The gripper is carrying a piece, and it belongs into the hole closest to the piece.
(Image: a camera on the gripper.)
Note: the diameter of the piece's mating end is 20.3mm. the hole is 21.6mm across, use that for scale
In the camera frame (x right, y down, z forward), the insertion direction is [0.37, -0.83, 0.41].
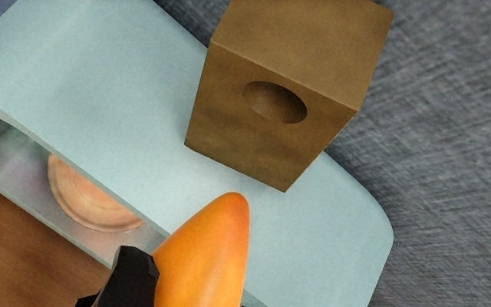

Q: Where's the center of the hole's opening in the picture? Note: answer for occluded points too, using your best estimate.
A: (274, 103)
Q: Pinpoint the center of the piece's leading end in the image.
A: (239, 194)
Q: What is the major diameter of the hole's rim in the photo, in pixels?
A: 69 px
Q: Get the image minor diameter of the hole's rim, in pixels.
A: 35 px
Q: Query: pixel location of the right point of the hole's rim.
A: (306, 117)
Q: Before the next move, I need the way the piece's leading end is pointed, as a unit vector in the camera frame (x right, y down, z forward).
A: [0.44, -0.80, 0.41]
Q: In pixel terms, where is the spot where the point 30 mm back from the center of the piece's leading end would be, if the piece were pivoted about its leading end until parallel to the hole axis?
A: (198, 290)
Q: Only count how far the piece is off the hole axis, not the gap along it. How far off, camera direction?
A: 3 mm too far from the camera.
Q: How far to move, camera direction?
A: 3 mm toward the camera.
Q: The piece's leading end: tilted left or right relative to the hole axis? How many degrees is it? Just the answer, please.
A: Right, 4°
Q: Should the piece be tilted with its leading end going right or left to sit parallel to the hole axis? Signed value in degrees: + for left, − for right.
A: +4
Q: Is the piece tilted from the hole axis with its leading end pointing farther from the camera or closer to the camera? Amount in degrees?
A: 0°
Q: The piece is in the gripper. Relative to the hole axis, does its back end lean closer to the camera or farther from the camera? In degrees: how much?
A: 0°
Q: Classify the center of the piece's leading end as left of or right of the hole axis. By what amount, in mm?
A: Right, 2 mm
